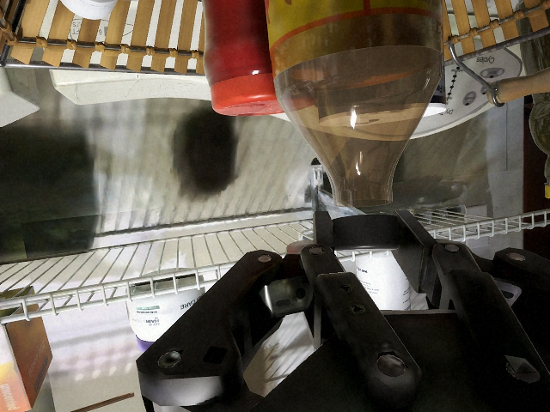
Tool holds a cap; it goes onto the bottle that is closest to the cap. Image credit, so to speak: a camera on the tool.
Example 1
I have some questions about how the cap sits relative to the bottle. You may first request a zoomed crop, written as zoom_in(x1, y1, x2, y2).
zoom_in(290, 150, 410, 270)
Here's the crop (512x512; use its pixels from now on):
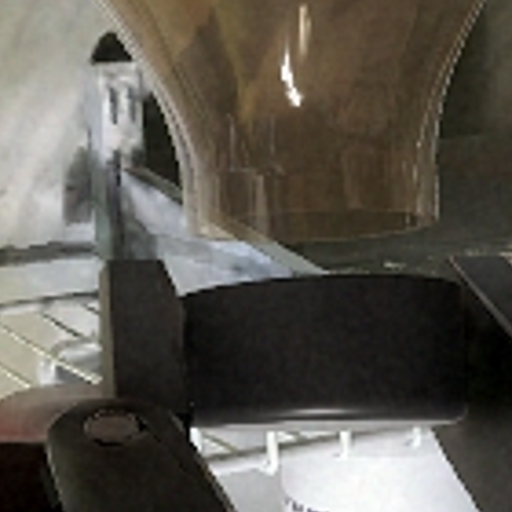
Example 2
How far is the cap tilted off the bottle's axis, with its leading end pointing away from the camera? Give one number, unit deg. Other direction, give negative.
18
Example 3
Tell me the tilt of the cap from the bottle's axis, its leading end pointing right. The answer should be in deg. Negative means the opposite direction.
-1
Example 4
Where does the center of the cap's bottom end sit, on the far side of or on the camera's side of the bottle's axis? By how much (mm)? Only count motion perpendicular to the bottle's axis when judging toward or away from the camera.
Unclear from this view: somewhere between 9.0 mm to the camera's side and 3.0 mm to the far side. A closer look or another angle would help.
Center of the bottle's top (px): (310, 224)
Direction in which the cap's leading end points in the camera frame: [-0.02, -0.98, 0.18]
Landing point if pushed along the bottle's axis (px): (309, 225)
